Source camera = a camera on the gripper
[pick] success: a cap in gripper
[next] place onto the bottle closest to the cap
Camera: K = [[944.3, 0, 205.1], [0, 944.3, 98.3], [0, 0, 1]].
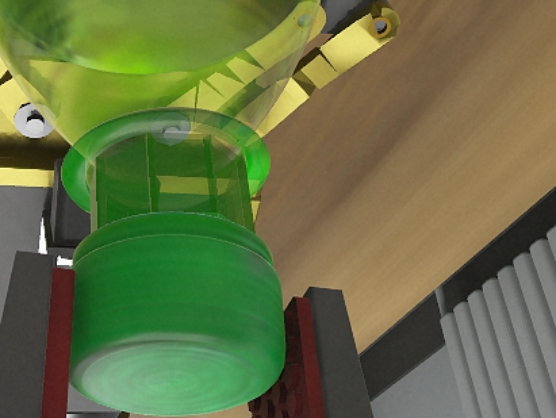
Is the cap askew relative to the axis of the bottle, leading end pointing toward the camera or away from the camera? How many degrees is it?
away, 1°
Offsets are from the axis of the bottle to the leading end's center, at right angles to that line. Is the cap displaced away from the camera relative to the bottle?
No
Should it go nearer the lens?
No
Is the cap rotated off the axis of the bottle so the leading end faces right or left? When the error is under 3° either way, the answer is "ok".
right
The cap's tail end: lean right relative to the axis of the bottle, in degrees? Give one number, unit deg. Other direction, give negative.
-4
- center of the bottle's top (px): (172,253)
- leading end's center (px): (173,263)
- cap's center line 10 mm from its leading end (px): (172,330)
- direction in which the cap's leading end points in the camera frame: [-0.01, -0.78, 0.63]
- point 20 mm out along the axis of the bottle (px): (183,387)
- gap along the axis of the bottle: 3.5 mm
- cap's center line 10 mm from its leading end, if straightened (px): (178,330)
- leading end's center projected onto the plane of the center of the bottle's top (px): (171,241)
